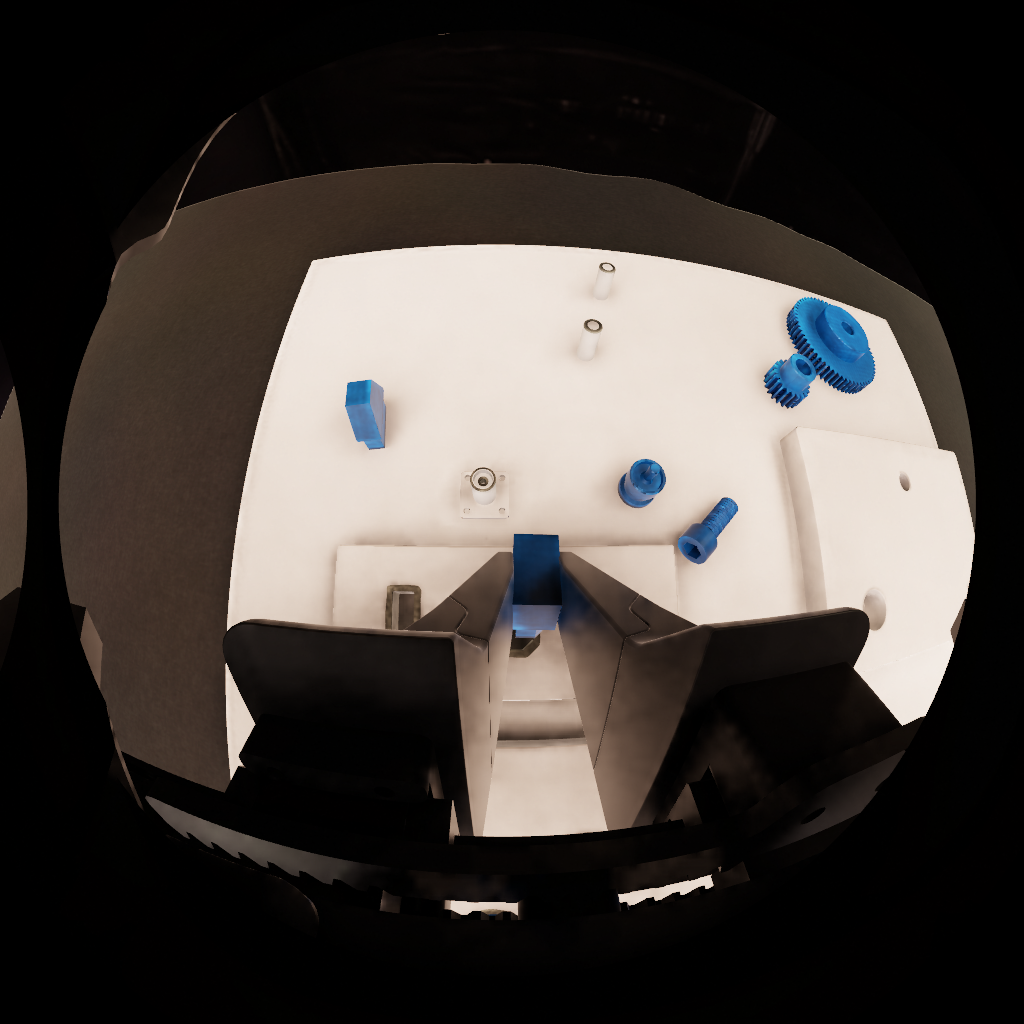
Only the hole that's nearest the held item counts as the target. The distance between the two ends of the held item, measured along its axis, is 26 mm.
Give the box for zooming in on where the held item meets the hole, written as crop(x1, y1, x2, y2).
crop(490, 540, 640, 690)
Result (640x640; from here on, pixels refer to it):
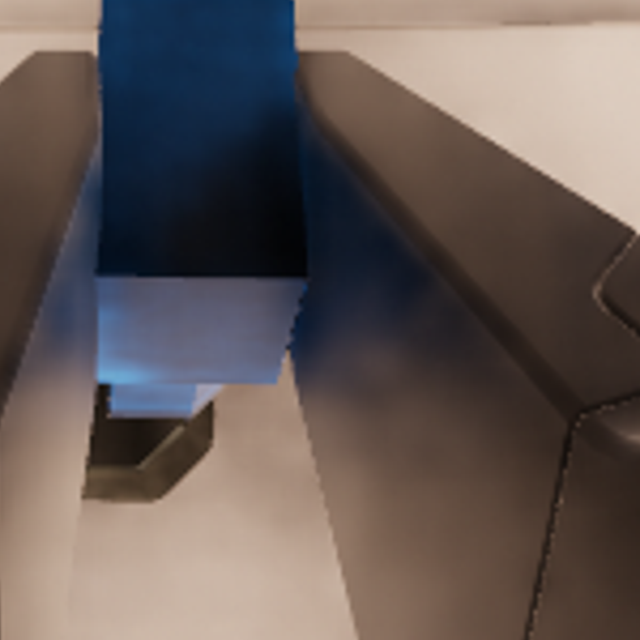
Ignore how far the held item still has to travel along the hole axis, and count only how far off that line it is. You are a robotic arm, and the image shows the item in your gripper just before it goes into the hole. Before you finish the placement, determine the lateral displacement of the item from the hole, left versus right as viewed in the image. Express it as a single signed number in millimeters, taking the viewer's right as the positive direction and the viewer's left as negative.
+3.5 mm
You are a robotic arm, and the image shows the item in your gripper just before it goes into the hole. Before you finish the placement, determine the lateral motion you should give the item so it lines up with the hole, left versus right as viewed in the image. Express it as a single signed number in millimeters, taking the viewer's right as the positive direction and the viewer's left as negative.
-3.5 mm
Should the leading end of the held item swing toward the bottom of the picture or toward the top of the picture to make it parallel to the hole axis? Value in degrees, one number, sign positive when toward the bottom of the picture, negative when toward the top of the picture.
-23
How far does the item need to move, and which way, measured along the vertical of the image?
3.0 mm toward the bottom
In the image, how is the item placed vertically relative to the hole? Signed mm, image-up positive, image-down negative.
+3.0 mm
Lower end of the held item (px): (173, 304)
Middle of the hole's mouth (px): (120, 349)
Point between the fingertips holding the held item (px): (172, 128)
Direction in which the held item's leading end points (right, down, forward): [-0.02, 0.63, 0.78]
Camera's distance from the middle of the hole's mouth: 13.5 cm
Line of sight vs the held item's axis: 26 degrees
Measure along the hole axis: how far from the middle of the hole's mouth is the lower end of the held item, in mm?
Hard to tell from nearly end-on: probably 0 to 10 mm. A side view would help.
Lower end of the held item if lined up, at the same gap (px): (124, 346)
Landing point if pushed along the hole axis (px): (167, 309)
